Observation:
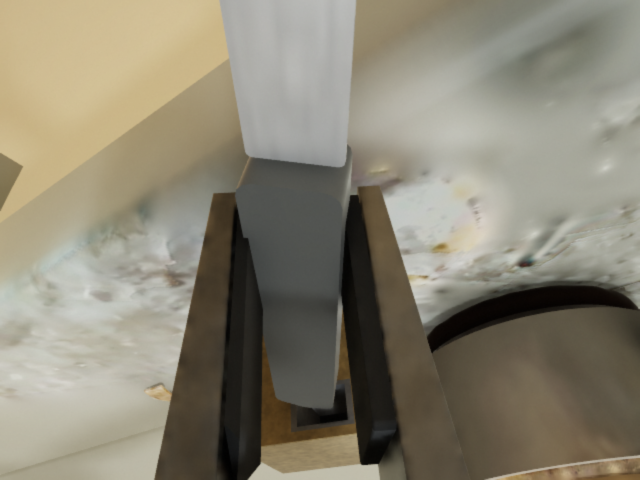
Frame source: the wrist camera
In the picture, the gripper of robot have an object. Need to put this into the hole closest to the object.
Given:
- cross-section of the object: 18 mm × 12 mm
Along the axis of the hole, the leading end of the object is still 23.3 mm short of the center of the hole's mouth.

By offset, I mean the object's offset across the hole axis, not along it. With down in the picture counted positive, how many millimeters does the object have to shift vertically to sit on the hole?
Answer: -1.5 mm
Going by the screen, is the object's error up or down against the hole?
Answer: The error is down on the screen.
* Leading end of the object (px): [307, 388]
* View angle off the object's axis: 19°
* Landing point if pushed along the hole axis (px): [325, 408]
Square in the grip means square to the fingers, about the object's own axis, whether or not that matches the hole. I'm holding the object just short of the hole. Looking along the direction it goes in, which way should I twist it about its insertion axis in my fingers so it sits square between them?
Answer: Counterclockwise
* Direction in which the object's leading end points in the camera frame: [0.00, 0.62, 0.79]
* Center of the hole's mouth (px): [321, 404]
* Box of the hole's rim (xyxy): [296, 383, 347, 426]
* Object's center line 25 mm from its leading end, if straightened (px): [283, 360]
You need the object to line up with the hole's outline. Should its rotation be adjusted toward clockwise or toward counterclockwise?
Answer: It should be adjusted toward counterclockwise.
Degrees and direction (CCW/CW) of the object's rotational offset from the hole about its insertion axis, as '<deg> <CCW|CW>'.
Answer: 13 CW
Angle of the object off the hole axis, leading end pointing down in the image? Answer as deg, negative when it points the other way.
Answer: 1
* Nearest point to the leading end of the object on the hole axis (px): [303, 384]
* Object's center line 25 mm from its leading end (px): [306, 357]
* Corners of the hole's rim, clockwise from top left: [296, 391], [344, 383], [347, 419], [297, 426]
